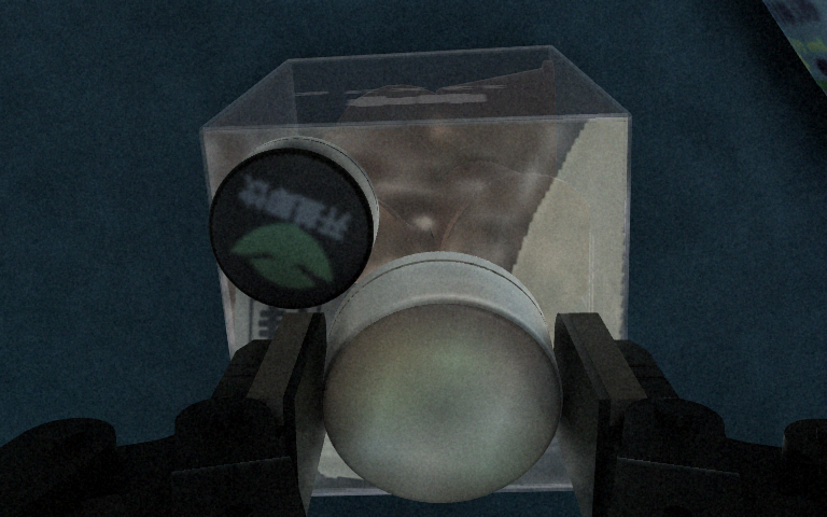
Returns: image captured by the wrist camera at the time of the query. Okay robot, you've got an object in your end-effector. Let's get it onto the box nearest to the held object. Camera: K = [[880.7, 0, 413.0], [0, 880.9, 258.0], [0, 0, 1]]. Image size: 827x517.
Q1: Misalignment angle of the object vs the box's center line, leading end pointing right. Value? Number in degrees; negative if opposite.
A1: -1
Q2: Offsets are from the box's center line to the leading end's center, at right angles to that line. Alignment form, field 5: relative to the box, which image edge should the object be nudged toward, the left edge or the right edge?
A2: Left edge
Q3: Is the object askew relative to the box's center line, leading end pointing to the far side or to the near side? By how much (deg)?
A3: 5 deg to the near side
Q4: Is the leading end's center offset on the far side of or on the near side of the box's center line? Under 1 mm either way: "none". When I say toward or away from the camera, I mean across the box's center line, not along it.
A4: none
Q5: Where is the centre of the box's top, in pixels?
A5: (426,322)
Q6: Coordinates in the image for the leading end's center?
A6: (438,351)
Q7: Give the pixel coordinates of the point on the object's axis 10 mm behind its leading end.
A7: (440,381)
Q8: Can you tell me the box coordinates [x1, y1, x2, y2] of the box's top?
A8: [196, 103, 635, 506]
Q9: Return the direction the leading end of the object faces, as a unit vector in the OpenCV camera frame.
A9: [-0.01, -0.42, 0.91]
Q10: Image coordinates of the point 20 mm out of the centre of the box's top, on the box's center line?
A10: (426,367)
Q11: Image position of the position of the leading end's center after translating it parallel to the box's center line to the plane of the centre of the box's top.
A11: (437,319)
